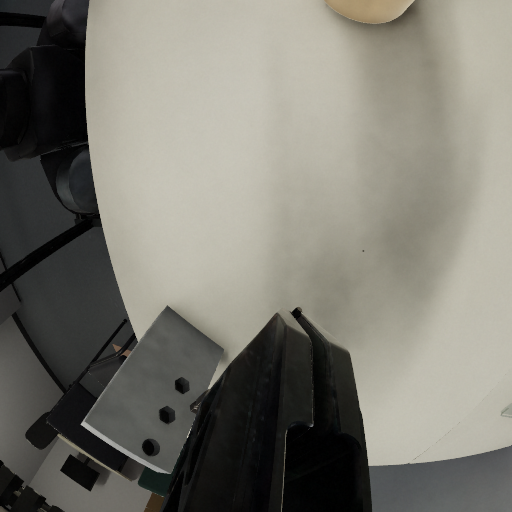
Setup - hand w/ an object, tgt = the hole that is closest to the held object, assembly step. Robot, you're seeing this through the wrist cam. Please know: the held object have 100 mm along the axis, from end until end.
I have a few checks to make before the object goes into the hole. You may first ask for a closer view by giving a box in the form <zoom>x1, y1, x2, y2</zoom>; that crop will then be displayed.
<zoom>150, 380, 250, 480</zoom>
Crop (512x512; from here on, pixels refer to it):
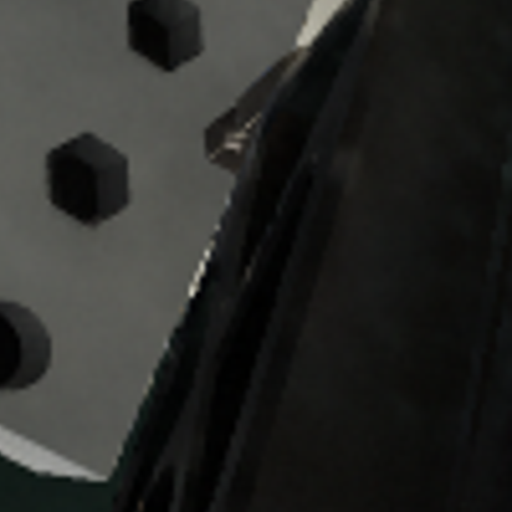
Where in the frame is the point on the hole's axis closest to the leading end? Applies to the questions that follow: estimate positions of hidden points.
(189, 142)
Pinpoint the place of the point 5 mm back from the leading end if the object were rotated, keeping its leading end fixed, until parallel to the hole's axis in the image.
(248, 140)
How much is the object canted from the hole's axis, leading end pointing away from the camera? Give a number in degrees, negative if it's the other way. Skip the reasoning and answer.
4
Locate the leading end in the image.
(228, 147)
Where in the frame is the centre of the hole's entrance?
(89, 179)
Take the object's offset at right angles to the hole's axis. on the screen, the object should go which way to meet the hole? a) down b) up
b
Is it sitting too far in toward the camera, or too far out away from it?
Too far out away from it
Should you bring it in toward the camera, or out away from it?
In toward the camera
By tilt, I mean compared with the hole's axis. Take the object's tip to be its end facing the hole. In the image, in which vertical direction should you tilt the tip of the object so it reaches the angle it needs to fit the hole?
Up
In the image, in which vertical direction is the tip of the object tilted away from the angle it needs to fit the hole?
Down
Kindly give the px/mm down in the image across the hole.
7.5
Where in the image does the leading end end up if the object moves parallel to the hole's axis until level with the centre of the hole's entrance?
(123, 184)
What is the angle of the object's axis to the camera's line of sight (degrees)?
27°
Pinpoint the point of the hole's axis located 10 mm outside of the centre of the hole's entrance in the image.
(119, 168)
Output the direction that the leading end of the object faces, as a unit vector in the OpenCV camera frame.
[-0.51, 0.72, 0.47]
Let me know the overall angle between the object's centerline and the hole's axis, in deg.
10°
